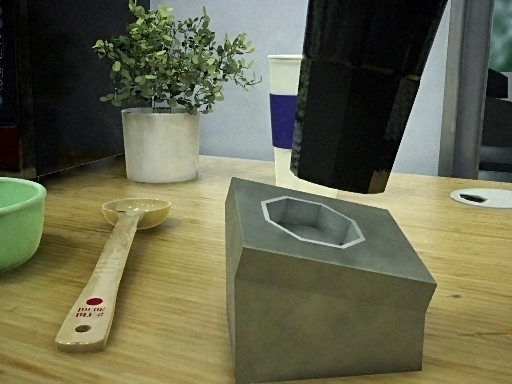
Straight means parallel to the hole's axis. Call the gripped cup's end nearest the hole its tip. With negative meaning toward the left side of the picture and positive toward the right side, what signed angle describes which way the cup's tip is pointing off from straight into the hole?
+5.3°
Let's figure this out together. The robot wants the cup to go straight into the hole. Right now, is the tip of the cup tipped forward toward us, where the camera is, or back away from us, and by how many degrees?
Forward toward us, 10.4 degrees.
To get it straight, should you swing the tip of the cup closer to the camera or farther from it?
farther
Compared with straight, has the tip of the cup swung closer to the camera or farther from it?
closer
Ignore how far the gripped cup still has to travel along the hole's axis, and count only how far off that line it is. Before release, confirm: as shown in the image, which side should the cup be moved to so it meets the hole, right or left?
Left
